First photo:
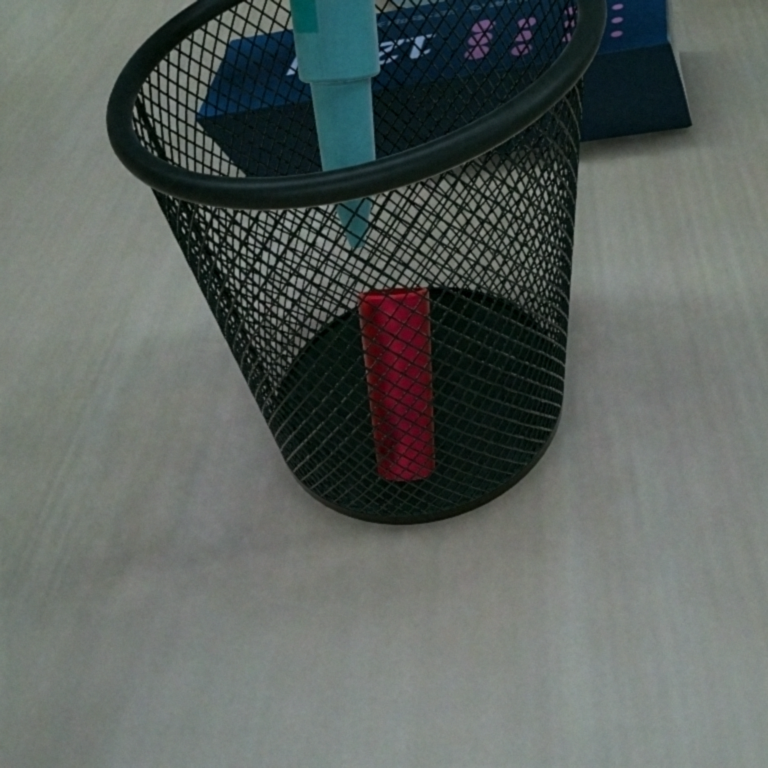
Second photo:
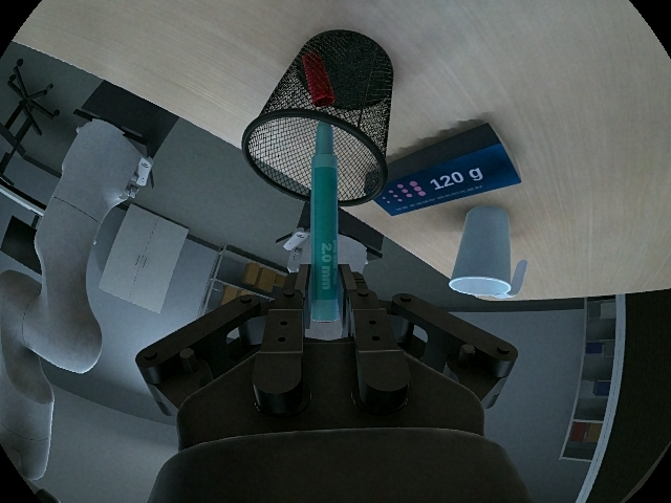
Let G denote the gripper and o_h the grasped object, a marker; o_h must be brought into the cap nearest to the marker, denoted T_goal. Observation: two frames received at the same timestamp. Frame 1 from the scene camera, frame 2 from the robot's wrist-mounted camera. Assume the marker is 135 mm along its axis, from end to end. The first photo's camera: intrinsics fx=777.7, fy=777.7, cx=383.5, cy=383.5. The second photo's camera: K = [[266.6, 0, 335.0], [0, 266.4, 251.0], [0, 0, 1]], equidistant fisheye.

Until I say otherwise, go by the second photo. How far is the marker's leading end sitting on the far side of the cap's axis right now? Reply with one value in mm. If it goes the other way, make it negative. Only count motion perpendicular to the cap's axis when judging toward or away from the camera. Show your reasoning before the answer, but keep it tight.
The second photo: leading end at (324, 110), cap at (324, 101)
The first photo: leading end at (357, 246), cap at (392, 291)
Let g be the gap along the axis, d the offset away from the second photo's camera, and s the offset to the right in the second photo
s ≈ -1.1 mm
In the second photo it looks 6.1 mm out along the axis: 0.9 g + 0.44 d = 6.1
In the first photo it looks -7.0 mm across the axis (right is positive): 0.84 d - 0.53 s = -7.0
Solving: g = 11.2 mm, d = -9.0 mm
Final answer: -9.0
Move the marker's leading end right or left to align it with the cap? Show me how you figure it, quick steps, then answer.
Leading end at (324, 110), cap at (324, 101)
Gap along the axis ≈ 11.1 mm
Pushed straight in, it lands at (321, 97)
Its miss has a component of 1.6 px left
Scale that way ≈ 1.45 px/mm
Offset = 1.6 / 1.45 = 1.1 mm
Final answer: Right
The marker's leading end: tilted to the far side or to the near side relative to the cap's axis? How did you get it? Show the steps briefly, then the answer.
If it were straight, the marker would be seen about 66° from end-on
It's seen about 58° from end-on
Its back end leans 66 - 58 = 8° to the near side, so its leading end points to the far side
Final answer: Far side
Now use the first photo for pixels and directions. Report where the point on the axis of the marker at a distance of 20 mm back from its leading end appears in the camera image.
(347, 154)
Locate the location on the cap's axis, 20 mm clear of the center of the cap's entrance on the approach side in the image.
(385, 202)
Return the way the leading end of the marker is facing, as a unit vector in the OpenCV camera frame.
[0.08, 0.87, 0.48]
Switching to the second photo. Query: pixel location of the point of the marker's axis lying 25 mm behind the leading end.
(324, 143)
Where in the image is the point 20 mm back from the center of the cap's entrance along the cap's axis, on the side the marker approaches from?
(330, 126)
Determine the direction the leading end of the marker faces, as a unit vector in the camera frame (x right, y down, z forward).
[-0.01, -1.00, 0.03]
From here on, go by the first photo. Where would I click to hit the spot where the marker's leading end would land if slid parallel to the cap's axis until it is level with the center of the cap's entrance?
(361, 296)
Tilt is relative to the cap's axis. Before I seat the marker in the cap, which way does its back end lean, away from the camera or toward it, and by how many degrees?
Toward the camera, by 15 degrees.
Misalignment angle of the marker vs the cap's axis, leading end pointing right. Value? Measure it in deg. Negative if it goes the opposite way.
1
